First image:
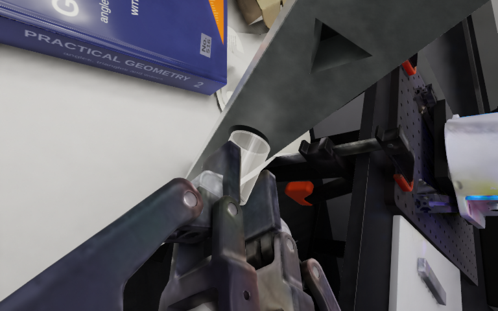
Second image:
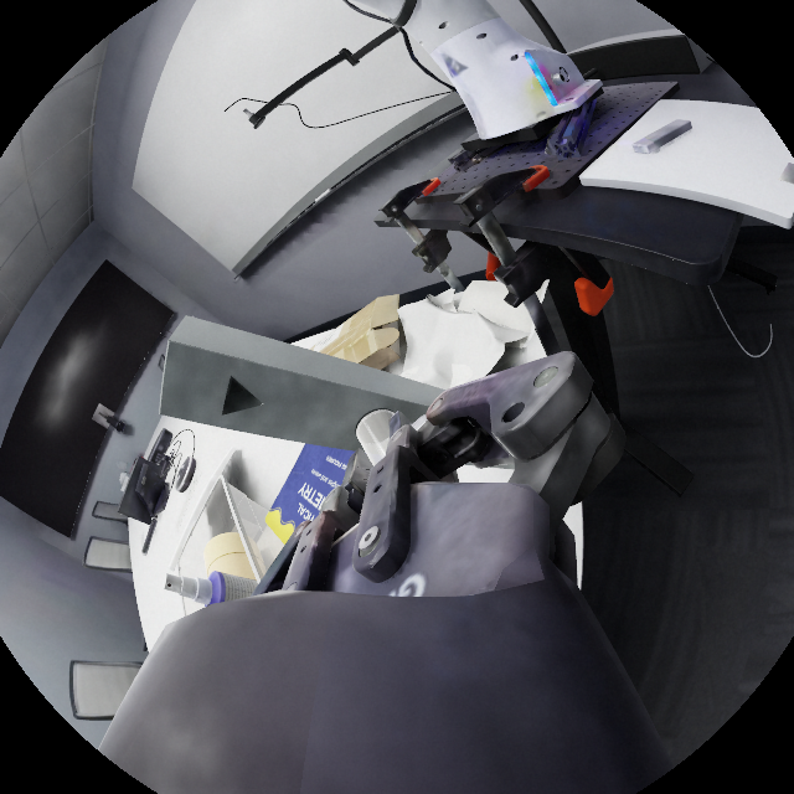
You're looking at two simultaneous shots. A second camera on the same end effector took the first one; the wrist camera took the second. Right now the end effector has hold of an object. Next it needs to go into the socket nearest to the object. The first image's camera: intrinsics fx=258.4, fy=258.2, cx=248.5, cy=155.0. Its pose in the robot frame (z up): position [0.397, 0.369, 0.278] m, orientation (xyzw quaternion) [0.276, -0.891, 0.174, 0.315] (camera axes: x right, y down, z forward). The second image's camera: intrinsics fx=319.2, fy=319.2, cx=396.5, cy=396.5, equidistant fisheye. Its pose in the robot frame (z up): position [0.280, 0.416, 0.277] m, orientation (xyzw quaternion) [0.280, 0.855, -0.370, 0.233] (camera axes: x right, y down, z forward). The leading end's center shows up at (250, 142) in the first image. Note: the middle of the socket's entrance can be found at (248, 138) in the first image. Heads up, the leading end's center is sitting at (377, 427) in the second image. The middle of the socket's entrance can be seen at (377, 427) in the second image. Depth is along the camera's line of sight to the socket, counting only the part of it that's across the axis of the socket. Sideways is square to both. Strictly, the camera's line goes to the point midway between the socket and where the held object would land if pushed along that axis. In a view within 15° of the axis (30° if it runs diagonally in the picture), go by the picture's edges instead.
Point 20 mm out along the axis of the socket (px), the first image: (236, 167)
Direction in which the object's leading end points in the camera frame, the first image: [0.37, -0.84, 0.40]
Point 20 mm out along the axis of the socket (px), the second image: (390, 450)
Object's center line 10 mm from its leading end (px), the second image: (384, 439)
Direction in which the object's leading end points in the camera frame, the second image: [-0.40, -0.55, 0.74]
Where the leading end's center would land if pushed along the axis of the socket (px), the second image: (375, 424)
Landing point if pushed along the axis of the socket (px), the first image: (252, 138)

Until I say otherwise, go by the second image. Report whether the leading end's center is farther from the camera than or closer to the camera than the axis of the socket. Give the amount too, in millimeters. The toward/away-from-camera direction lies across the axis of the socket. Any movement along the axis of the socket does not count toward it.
Closer, 2.4 mm

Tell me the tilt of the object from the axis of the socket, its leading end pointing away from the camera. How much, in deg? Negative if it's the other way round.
-4

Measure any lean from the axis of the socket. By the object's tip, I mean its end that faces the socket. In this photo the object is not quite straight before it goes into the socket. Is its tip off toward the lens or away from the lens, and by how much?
Toward the lens, 4°

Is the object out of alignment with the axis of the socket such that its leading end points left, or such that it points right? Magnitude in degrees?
0 degrees
